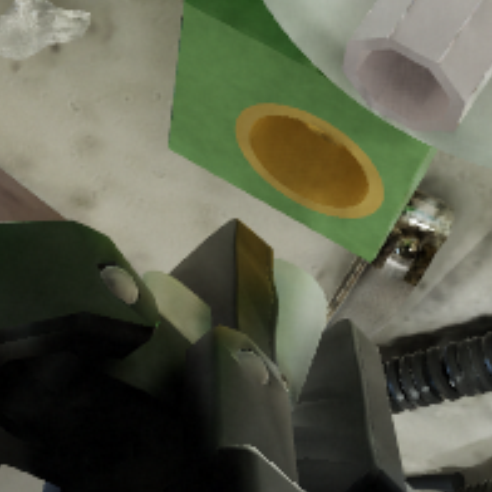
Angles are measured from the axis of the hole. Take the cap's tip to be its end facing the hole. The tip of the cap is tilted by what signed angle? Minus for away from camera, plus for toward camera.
-29°
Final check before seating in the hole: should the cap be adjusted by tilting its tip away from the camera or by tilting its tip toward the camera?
It should be adjusted by tilting its tip 29° toward the camera.
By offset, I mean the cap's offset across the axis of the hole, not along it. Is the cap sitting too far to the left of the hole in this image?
No
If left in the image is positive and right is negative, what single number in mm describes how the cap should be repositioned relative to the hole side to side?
+7 mm
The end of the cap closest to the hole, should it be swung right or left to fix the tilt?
It should be swung right.
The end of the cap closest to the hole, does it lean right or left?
It leans left.
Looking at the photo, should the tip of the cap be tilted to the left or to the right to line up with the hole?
To the right.
